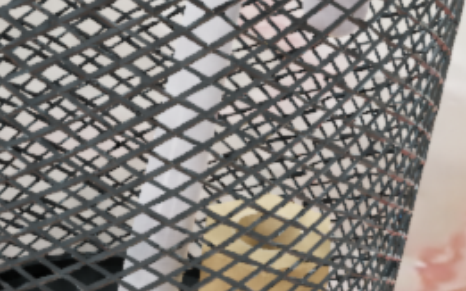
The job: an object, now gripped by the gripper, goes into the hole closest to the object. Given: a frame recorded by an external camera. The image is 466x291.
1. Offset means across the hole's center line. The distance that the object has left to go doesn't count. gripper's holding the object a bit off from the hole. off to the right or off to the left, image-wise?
to the right

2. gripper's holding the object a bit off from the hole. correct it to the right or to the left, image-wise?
to the left

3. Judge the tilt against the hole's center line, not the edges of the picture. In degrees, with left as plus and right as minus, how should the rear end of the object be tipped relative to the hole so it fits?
-6°

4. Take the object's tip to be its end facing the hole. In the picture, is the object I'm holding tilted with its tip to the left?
No
